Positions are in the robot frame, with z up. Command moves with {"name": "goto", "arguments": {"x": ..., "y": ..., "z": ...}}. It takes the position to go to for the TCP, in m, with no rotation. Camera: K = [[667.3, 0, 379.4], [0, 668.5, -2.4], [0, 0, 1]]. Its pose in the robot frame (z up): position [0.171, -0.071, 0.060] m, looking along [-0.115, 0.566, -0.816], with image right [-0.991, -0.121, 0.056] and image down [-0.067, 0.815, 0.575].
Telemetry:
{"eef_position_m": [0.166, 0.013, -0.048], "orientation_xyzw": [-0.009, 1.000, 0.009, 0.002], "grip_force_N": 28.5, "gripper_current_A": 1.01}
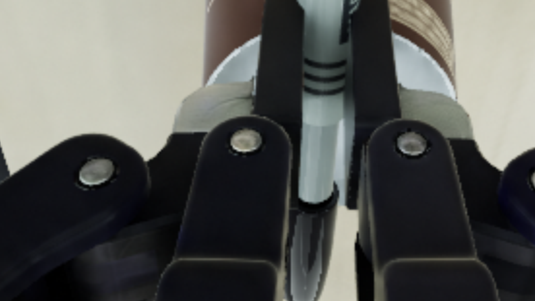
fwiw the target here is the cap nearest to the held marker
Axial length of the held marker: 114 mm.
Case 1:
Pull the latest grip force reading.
28.5 N

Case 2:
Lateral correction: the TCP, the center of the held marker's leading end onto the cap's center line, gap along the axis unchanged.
{"name": "goto", "arguments": {"x": 0.166, "y": 0.013, "z": -0.050}}
